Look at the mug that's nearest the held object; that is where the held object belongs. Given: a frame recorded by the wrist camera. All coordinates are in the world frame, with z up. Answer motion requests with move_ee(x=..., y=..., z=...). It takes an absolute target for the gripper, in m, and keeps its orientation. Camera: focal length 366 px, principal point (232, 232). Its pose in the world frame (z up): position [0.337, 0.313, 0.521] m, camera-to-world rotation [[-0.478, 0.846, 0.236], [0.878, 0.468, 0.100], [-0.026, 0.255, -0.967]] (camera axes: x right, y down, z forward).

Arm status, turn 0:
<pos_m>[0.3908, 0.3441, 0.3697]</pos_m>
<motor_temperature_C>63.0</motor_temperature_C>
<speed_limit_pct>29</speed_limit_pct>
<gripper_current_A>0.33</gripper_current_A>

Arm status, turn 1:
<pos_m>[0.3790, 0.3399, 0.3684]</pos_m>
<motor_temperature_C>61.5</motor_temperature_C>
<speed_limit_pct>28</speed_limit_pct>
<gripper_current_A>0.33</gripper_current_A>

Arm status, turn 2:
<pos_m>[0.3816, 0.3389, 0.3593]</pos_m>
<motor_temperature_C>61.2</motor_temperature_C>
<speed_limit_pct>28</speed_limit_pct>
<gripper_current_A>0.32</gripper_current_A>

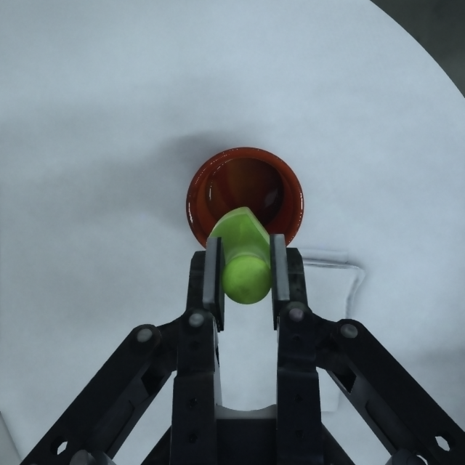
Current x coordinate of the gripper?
0.3816 m
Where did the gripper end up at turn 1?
[0.3790, 0.3399, 0.3684]
